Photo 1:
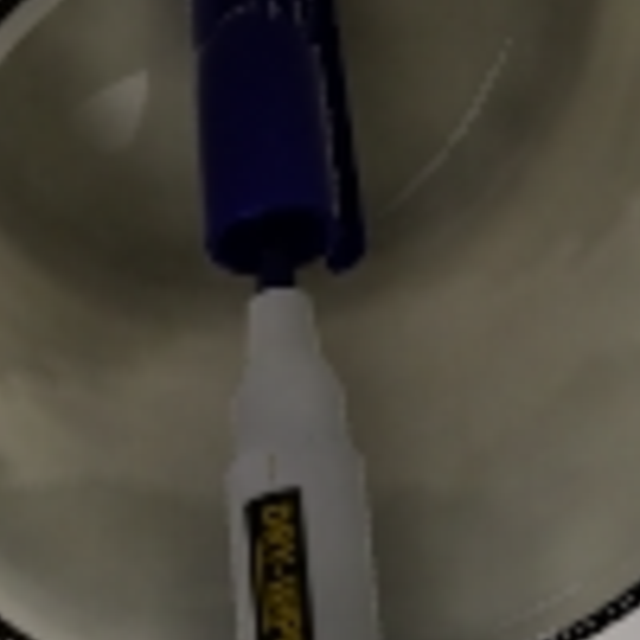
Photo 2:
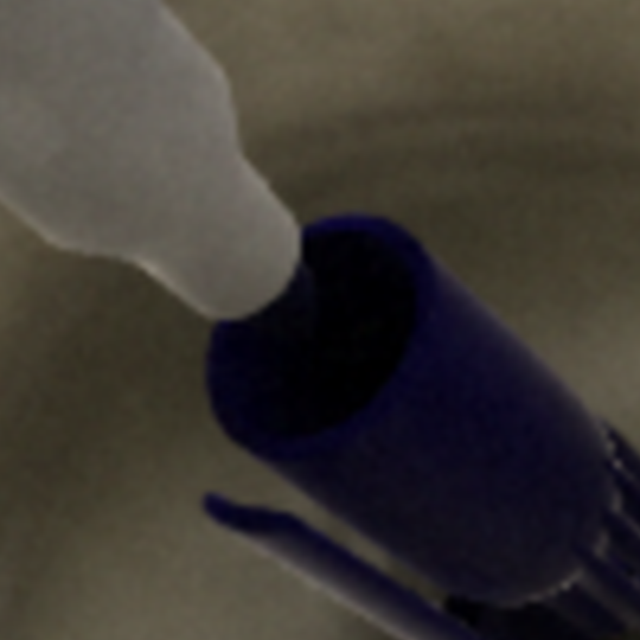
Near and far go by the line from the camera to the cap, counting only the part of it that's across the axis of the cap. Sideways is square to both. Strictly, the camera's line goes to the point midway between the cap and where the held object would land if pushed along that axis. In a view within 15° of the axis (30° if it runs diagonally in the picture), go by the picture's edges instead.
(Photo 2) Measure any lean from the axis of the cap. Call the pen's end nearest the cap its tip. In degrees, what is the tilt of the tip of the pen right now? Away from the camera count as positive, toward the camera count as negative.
+2°
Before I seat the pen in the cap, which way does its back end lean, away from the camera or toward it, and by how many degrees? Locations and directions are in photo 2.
Toward the camera, by 2 degrees.
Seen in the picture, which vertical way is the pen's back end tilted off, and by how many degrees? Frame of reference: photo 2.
Up, 4°
